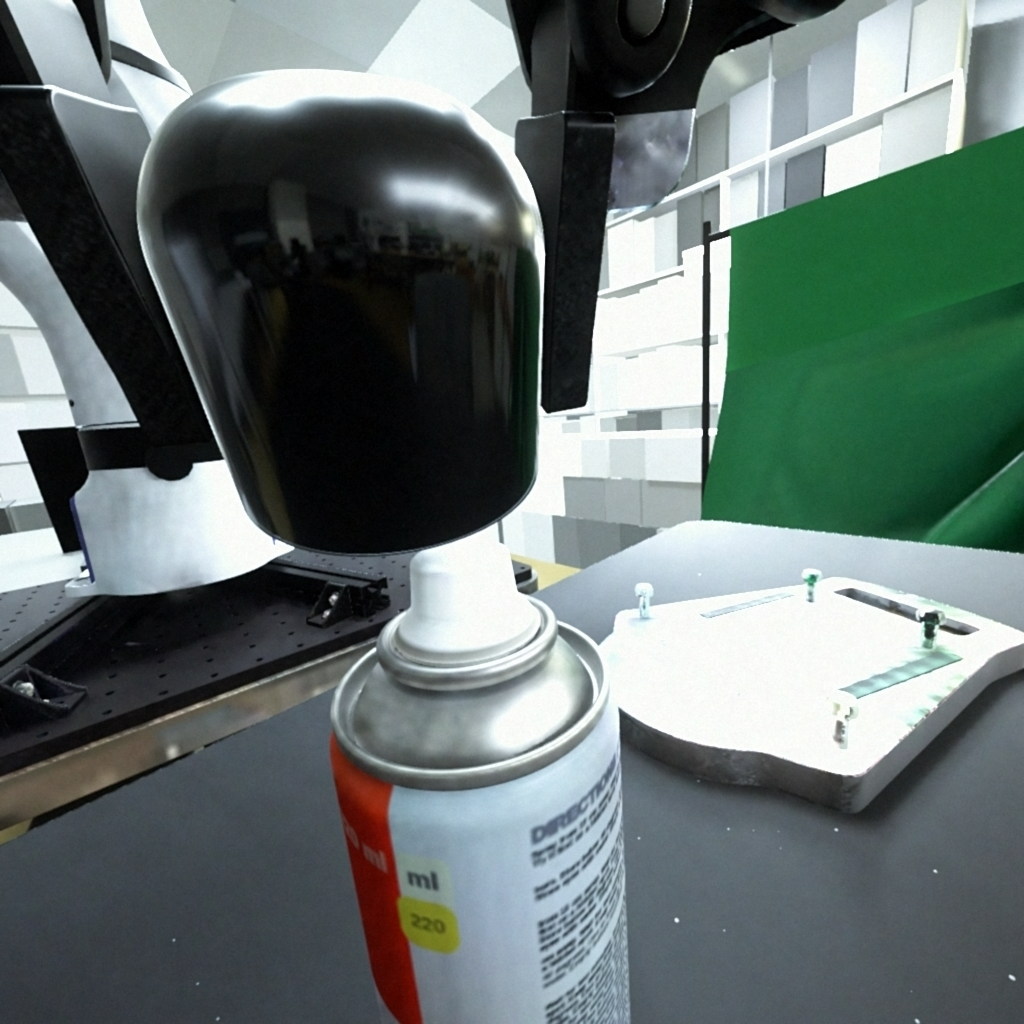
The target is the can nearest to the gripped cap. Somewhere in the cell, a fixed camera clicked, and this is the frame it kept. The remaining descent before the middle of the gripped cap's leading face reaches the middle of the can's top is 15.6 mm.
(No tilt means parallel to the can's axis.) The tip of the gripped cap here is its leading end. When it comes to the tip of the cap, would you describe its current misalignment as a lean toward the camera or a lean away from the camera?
Away

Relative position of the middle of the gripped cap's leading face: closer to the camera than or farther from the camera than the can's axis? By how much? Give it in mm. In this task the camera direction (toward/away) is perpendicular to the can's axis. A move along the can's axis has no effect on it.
Farther, 10.9 mm

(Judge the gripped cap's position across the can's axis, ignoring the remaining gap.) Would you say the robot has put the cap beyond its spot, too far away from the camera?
Yes

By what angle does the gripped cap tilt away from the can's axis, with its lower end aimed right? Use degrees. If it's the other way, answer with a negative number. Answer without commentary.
0

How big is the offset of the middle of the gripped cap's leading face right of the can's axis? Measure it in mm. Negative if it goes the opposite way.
-8.8

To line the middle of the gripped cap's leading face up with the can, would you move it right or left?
Right
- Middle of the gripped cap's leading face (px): [398, 463]
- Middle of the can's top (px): [459, 552]
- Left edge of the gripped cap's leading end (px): [246, 479]
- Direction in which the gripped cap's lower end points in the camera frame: [-0.01, 0.81, 0.59]
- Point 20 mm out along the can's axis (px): [446, 437]
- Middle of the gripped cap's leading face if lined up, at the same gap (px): [449, 464]
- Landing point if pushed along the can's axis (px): [409, 543]
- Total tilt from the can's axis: 24 degrees
